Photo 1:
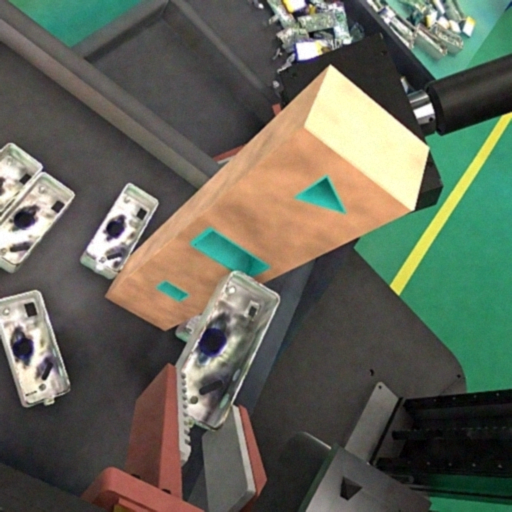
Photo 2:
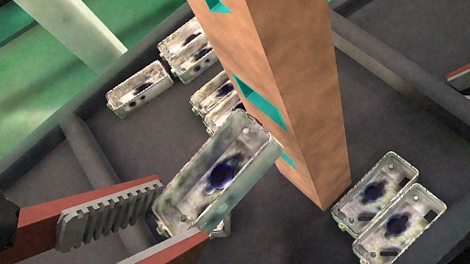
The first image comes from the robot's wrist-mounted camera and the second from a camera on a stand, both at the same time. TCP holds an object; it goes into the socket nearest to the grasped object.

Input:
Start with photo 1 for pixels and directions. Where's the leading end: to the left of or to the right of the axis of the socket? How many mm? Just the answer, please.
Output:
13.3 mm right

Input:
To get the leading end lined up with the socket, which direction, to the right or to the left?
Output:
left

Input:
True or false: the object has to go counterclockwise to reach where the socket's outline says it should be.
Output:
False.

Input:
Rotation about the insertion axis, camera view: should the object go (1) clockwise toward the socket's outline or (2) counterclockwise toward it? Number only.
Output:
1

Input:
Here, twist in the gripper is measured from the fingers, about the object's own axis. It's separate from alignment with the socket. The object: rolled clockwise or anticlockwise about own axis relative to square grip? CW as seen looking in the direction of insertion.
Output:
anticlockwise

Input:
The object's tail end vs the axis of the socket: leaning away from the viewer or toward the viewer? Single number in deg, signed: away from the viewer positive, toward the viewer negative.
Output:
8

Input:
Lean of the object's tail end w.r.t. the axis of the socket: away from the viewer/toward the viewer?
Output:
away

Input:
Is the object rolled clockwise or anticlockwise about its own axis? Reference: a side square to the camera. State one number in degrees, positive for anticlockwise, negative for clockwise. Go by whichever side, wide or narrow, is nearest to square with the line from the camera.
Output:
-14

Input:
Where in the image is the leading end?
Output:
(253, 282)

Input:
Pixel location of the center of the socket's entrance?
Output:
(229, 255)

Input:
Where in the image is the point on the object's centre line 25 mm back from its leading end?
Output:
(225, 338)

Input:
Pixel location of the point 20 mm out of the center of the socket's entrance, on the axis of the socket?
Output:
(210, 296)

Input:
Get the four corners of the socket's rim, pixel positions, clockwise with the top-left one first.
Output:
(193, 245), (212, 230), (266, 265), (244, 277)

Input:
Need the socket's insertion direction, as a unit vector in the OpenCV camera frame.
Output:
[0.34, -0.80, 0.49]

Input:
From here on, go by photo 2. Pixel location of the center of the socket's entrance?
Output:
(259, 102)

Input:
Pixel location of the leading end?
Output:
(263, 125)

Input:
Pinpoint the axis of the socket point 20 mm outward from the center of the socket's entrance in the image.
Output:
(226, 134)

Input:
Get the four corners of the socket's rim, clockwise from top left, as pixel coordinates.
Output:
(233, 75), (276, 108), (284, 128), (245, 96)

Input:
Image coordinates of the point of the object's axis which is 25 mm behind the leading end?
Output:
(222, 171)

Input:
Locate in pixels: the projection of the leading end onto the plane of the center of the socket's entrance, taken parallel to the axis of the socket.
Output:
(277, 112)

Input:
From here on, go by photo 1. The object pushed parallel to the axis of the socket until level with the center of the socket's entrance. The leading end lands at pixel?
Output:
(259, 267)
